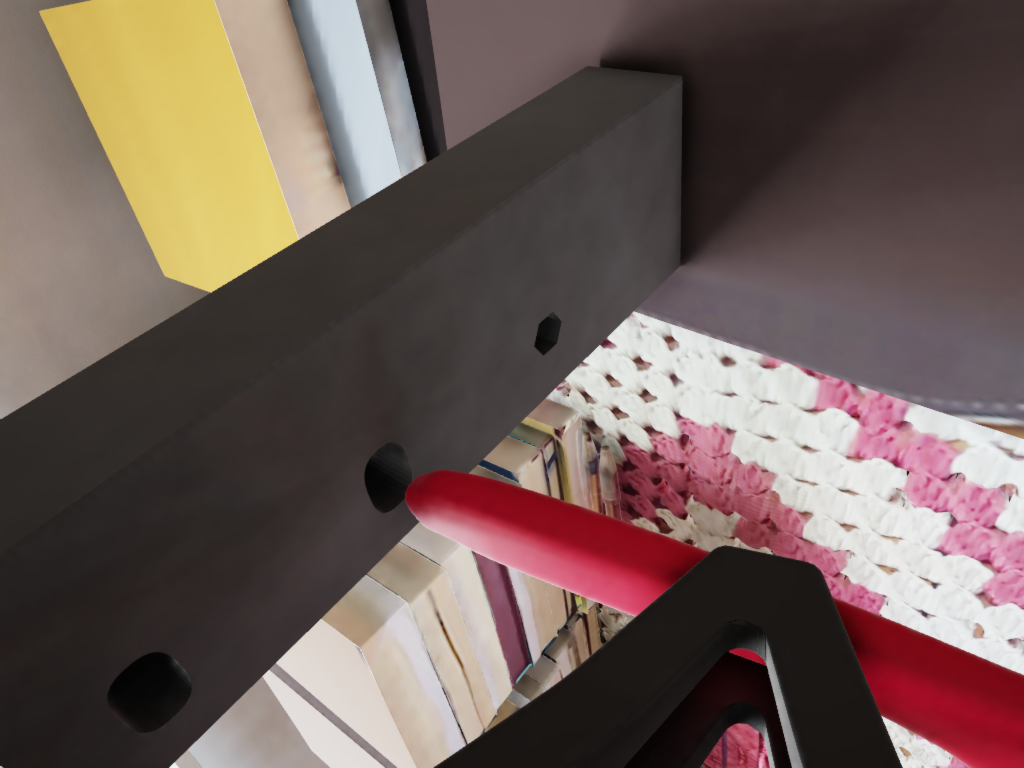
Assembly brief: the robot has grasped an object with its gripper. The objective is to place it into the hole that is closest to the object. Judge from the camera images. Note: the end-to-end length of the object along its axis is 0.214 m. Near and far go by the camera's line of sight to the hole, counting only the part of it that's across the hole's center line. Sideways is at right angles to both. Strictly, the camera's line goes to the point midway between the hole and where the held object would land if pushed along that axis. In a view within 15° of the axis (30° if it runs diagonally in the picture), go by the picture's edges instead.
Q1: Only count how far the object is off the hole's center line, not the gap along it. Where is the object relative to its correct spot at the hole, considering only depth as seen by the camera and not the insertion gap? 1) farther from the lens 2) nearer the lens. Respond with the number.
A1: 2

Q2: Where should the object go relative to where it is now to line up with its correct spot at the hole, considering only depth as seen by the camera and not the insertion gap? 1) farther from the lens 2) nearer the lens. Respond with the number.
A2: 1

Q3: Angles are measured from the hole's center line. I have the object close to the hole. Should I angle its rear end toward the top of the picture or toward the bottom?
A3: Bottom

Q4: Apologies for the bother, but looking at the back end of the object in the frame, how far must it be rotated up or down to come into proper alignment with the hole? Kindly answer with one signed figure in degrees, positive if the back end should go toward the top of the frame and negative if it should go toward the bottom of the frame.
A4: -7.0°
